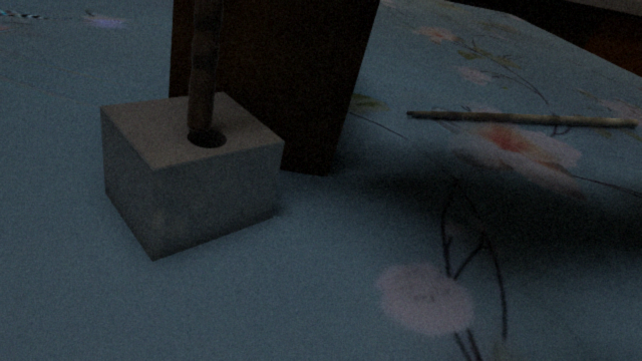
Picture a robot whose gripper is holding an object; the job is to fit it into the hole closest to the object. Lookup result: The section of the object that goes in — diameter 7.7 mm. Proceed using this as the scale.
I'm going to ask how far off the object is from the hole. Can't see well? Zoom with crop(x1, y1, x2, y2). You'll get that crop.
crop(150, 50, 260, 160)
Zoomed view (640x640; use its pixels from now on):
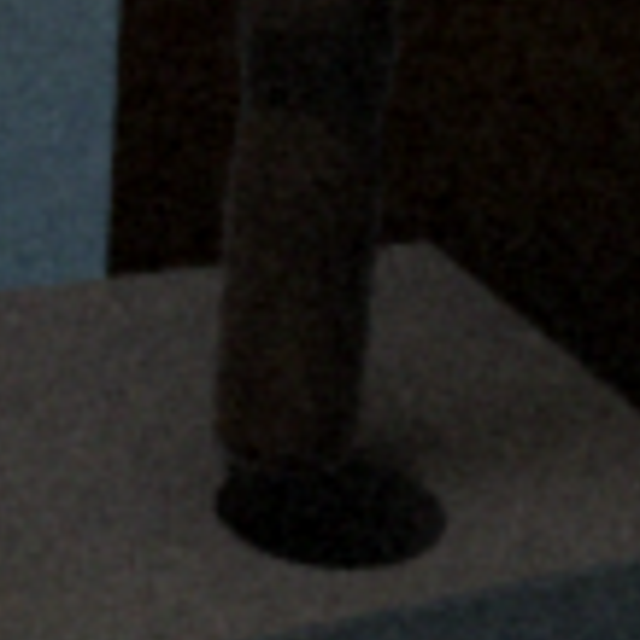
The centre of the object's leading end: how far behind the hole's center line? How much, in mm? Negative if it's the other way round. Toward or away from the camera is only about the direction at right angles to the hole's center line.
2
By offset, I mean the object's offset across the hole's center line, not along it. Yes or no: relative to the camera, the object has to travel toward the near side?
Yes
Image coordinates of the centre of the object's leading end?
(284, 446)
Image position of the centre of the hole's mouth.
(332, 511)
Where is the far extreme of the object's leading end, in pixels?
(287, 413)
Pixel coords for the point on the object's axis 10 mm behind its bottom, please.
(297, 280)
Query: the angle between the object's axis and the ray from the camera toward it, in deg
61
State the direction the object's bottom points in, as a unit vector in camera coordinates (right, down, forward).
[-0.22, 0.81, 0.54]
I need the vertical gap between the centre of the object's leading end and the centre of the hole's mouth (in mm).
2
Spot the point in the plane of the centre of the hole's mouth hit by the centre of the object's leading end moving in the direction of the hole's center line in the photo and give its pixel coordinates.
(281, 485)
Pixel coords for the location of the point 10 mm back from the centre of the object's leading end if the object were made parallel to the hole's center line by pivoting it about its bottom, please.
(296, 280)
